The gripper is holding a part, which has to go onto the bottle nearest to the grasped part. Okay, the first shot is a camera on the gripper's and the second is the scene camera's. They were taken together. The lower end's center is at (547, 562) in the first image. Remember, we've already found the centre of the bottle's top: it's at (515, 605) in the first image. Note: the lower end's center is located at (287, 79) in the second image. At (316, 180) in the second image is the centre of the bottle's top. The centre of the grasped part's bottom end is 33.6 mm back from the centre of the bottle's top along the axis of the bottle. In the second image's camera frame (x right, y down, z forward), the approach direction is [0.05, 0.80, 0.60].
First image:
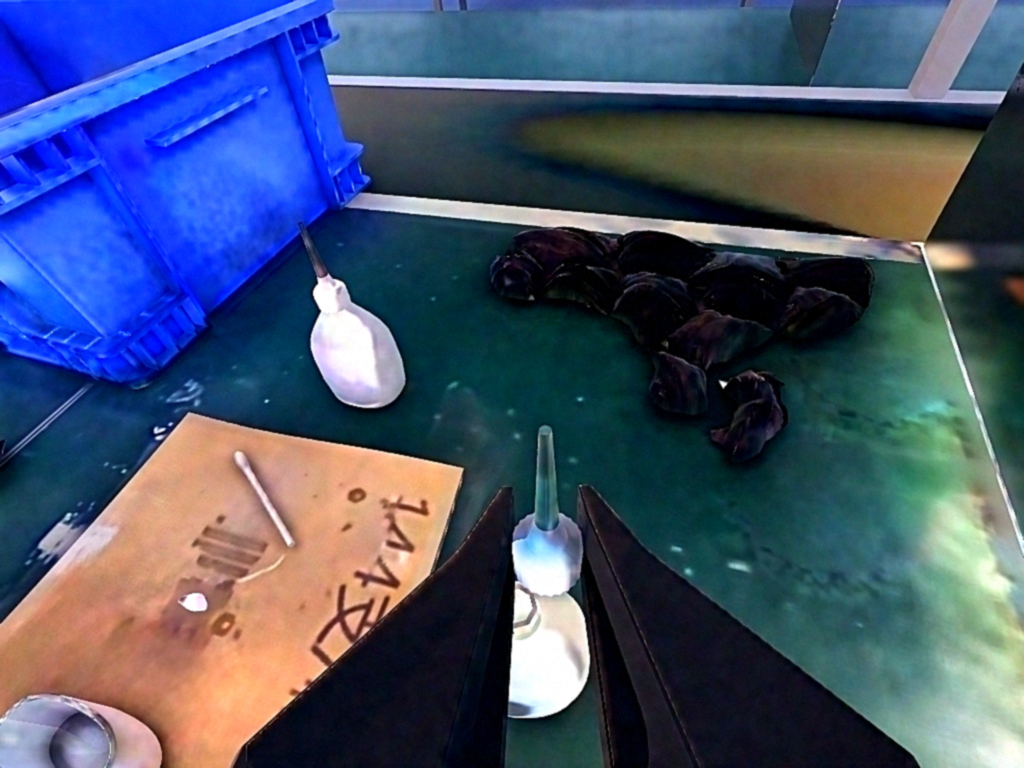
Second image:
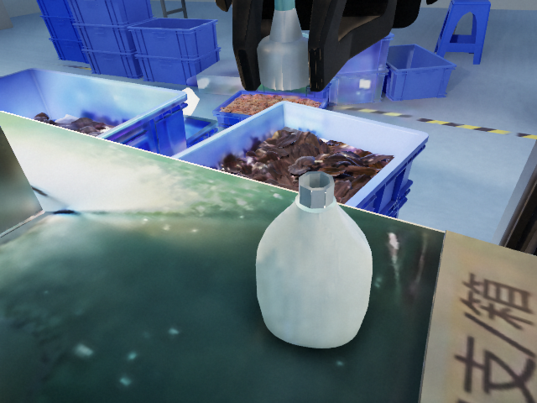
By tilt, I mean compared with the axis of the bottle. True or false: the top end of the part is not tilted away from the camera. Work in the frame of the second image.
True

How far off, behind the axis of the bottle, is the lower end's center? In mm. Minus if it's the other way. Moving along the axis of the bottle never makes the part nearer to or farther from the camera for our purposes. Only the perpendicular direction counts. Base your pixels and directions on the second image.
+1.9

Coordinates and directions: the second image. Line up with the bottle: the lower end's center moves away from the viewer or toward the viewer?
Toward

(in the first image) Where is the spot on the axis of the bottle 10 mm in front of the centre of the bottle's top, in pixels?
(513, 594)

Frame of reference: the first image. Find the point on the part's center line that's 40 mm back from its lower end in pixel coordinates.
(545, 454)

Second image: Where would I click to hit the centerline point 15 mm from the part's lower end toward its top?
(285, 22)

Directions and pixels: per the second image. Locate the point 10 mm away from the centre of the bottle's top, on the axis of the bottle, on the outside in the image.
(317, 154)

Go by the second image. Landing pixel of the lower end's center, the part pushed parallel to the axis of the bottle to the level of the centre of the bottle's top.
(289, 177)

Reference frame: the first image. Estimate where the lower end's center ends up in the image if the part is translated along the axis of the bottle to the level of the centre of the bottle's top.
(548, 607)

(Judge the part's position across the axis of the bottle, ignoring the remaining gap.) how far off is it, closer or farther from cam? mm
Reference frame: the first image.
closer, 1.5 mm

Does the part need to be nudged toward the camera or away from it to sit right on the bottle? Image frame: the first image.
Away from it
